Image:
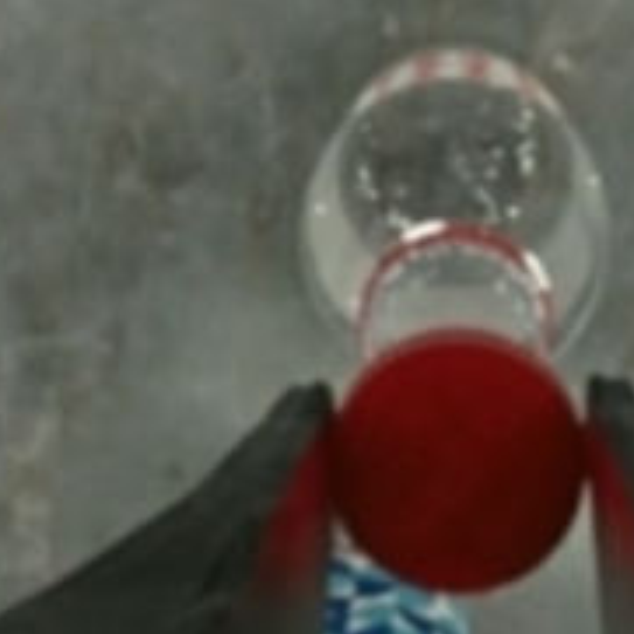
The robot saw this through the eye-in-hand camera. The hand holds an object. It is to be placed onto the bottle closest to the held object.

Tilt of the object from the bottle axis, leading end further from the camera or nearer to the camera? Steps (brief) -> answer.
Leading end at (457, 452)
10 mm back along its center line: (457, 472)
If it were straight, that would be at (457, 487)
The difference has a component of 14.5 px nearer to the camera
At about 8.69 px/mm, that's 14.5 / 8.69 = 1.7 mm
Its tail end leans asin(1.7 / 10) = 10° that way, so its leading end points further from the camera
Answer: Further
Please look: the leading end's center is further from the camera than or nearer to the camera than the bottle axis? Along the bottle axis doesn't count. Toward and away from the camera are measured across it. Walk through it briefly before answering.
Leading end at (457, 452), bottle at (455, 349)
Gap along the axis ≈ 33.9 mm
Pushed straight on, it lands at (456, 361)
Its miss has a component of 11.3 px further from the camera
Scale that way ≈ 6.95 px/mm
Offset = 11.3 / 6.95 = 1.6 mm
Answer: Further
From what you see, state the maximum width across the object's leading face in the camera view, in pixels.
252
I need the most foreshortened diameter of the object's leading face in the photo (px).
244
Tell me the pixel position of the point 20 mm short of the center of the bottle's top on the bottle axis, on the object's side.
(455, 398)
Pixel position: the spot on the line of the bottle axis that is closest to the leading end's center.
(455, 439)
